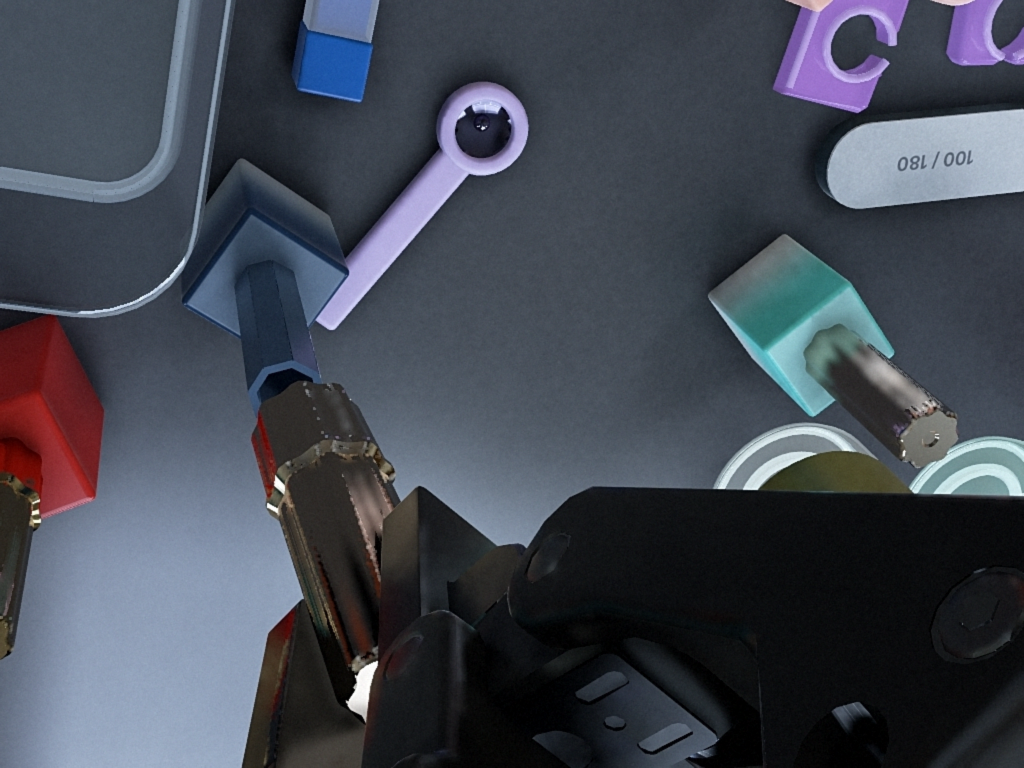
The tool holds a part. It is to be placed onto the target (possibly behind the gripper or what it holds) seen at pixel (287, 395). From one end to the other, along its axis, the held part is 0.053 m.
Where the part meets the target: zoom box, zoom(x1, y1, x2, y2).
zoom(70, 60, 590, 580)
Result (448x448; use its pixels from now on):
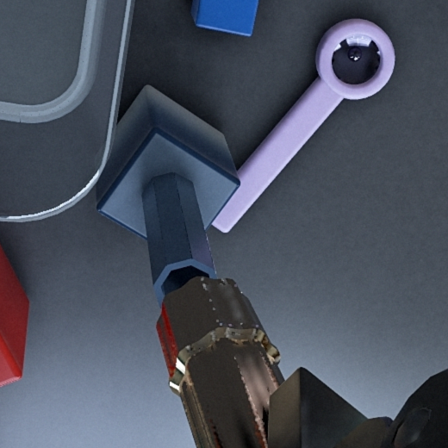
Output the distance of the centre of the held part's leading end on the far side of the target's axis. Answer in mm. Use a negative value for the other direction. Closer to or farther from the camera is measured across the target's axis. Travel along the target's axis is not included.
-7.9
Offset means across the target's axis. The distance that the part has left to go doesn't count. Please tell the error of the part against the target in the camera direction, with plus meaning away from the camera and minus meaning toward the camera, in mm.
-7.9 mm
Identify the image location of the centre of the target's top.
(187, 288)
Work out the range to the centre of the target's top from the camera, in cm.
21.4 cm
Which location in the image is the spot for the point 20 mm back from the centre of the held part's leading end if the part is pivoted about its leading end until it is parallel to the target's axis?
(216, 373)
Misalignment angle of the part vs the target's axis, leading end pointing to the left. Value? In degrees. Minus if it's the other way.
6
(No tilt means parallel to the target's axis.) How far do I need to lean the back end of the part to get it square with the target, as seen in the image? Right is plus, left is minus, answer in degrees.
-6°
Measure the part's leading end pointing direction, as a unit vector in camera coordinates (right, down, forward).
[-0.36, -0.55, 0.75]
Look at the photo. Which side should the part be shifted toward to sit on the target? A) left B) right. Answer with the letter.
A
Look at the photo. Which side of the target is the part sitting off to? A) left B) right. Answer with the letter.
B
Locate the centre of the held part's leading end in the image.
(203, 314)
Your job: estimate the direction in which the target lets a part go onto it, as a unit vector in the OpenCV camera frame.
[-0.25, -0.44, 0.86]
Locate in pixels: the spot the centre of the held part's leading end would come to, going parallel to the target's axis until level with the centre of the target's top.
(190, 252)
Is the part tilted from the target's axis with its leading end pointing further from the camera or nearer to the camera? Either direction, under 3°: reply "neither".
Nearer
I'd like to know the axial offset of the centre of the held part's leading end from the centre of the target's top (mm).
26.6
